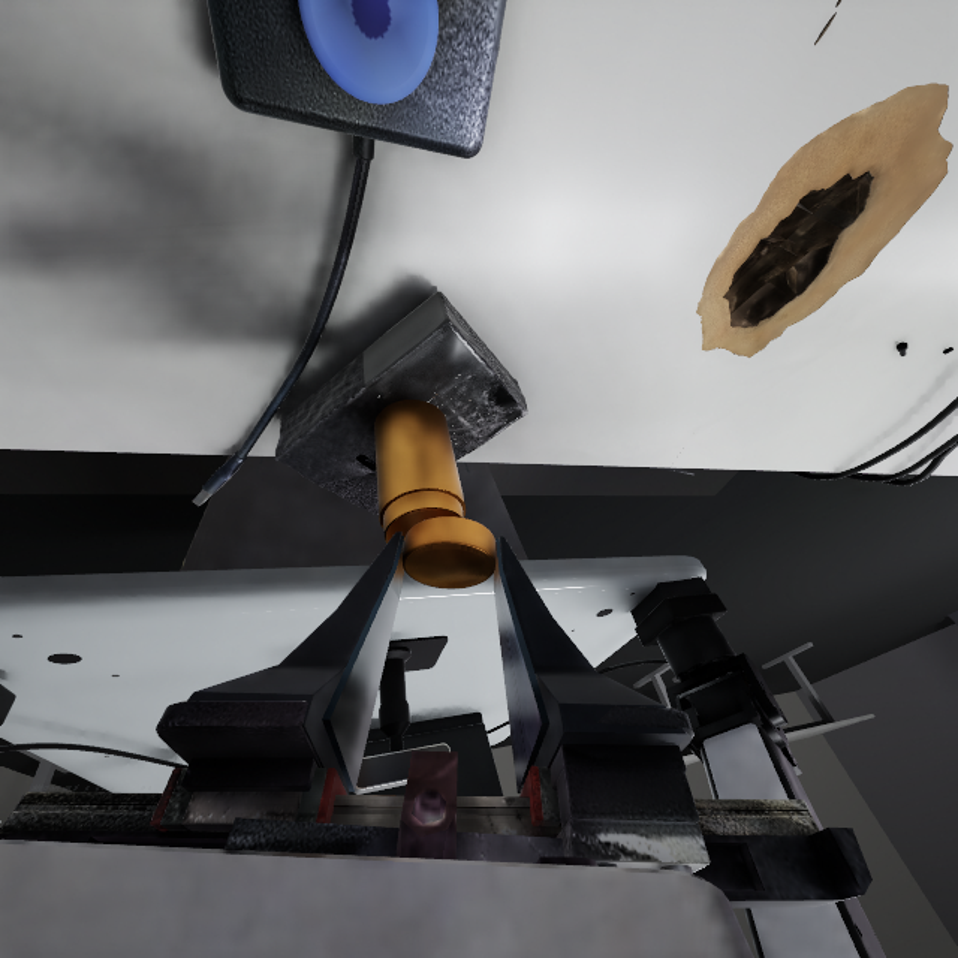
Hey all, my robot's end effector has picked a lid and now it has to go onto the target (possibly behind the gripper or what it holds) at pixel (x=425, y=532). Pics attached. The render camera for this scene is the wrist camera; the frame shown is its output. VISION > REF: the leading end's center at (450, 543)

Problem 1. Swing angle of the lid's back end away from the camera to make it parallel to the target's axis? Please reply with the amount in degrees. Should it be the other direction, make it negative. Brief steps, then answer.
If it were straight, the lid would be seen about 57° from end-on
It's seen about 57° from end-on
Its back end leans 57 - 57 = 0°
Final answer: 0
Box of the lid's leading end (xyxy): [405, 516, 495, 566]
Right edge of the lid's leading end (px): (495, 543)
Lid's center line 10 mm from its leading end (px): (449, 567)
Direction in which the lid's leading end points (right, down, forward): [0.00, -0.74, 0.67]
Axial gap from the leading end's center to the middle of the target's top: 5.8 mm
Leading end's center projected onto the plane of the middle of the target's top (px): (448, 530)
